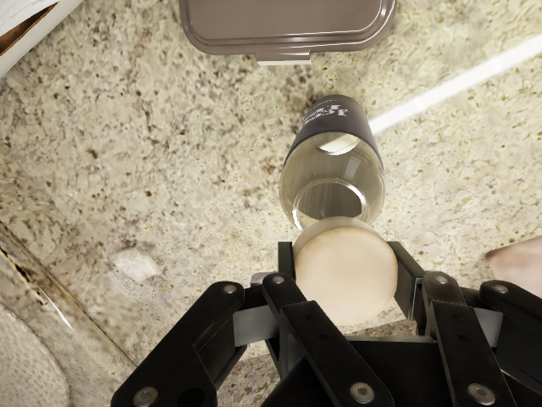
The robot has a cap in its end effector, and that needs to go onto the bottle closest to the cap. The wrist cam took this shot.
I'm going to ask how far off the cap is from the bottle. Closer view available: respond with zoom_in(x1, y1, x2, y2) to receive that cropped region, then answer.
zoom_in(240, 130, 430, 320)
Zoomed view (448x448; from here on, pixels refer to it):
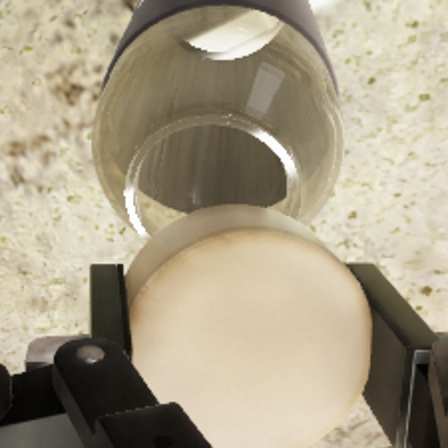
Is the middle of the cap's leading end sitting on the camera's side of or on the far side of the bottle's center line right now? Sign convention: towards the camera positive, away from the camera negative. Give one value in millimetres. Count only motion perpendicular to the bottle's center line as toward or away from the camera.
-18
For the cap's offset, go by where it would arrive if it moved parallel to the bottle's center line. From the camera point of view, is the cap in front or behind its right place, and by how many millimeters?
Behind, 18 mm
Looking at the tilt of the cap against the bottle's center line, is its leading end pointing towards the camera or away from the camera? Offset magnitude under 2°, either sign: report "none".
away
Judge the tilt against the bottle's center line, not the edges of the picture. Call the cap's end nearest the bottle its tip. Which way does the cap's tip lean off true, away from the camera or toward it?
Away
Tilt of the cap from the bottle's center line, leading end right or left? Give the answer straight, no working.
left
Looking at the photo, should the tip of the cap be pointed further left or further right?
It should be pointed further right.
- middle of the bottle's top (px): (210, 197)
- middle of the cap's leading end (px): (229, 310)
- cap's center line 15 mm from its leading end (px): (242, 339)
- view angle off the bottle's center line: 28°
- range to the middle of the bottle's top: 17.9 cm
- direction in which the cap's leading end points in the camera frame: [0.02, -0.22, 0.97]
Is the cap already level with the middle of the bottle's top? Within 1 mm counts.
no
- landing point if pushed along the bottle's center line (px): (229, 263)
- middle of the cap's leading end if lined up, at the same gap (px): (207, 239)
